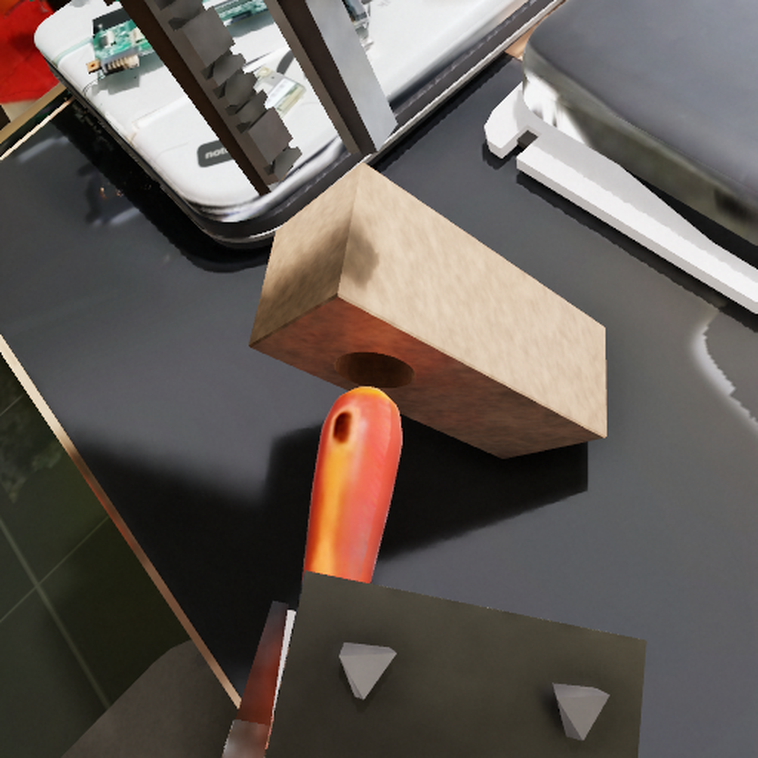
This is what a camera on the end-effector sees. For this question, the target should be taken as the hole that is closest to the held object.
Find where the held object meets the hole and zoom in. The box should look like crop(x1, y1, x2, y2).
crop(210, 290, 560, 640)
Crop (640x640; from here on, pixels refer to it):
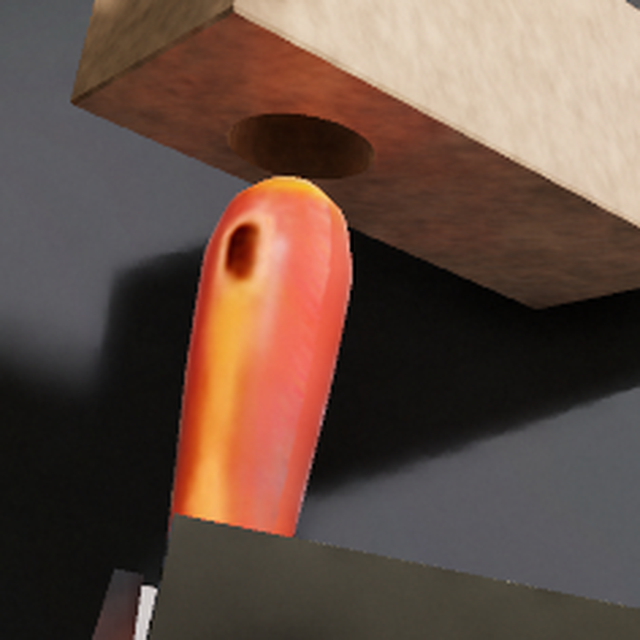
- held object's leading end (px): (292, 187)
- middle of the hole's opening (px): (300, 148)
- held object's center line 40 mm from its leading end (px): (242, 467)
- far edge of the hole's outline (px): (296, 178)
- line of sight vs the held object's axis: 67.2 deg
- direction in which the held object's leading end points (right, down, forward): [0.16, -0.90, 0.41]
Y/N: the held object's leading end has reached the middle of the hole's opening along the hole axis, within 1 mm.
no
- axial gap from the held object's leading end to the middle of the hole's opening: 8.3 mm
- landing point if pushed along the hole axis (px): (300, 135)
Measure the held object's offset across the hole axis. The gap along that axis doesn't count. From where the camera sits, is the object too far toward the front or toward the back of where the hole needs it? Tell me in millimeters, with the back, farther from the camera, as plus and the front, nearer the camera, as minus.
-4.2 mm
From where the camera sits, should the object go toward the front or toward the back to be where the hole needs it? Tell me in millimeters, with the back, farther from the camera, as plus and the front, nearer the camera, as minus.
+4.2 mm
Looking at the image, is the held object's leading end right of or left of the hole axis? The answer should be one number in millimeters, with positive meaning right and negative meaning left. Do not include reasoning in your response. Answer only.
-0.4
